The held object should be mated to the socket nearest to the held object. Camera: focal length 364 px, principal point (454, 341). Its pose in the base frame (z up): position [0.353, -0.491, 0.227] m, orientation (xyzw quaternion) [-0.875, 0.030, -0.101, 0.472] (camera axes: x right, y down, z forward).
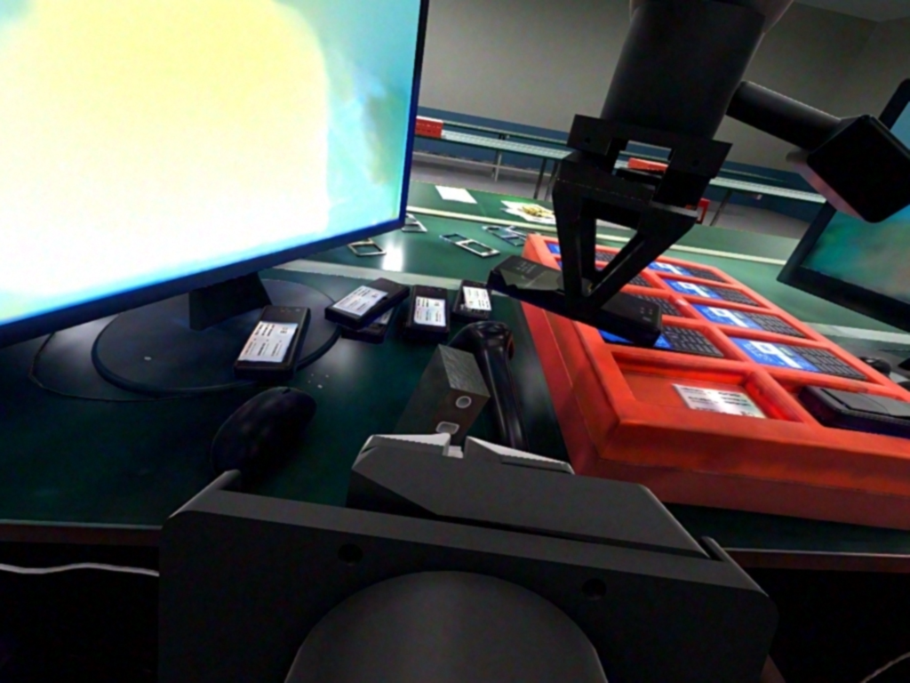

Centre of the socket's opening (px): (447, 428)
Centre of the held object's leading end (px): (453, 447)
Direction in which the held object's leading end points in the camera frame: [0.03, -0.32, 0.95]
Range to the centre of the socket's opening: 20.1 cm
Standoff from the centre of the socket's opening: 18.2 mm
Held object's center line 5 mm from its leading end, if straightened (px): (455, 455)
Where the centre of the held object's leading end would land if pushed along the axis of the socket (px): (447, 419)

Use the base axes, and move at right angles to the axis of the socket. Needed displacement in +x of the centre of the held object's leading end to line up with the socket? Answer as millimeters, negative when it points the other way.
+1.2

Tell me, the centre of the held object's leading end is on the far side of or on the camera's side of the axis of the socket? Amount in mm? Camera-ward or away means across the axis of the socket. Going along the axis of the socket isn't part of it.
6.3 mm to the camera's side

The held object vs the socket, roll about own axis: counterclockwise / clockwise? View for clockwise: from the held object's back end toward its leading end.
Counterclockwise

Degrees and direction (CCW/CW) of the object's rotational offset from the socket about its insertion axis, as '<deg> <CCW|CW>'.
22 CCW

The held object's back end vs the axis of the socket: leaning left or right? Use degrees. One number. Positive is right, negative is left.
-10

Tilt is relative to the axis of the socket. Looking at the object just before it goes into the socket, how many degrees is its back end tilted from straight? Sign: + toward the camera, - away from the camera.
+18°

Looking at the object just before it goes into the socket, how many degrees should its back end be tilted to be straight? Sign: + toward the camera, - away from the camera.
-18°

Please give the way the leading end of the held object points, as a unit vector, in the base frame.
[0.21, 0.95, -0.24]

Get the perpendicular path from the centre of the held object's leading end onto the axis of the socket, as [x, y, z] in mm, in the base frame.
[1.2, 0.1, -6.2]
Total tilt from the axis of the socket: 21°
